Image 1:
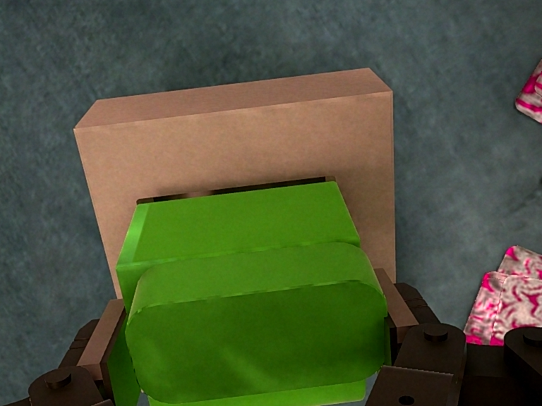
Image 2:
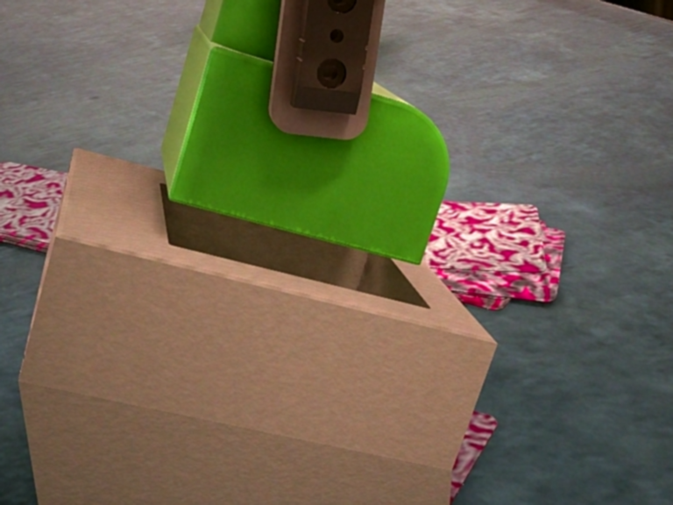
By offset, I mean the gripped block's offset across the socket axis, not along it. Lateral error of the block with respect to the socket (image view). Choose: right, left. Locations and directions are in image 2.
Left
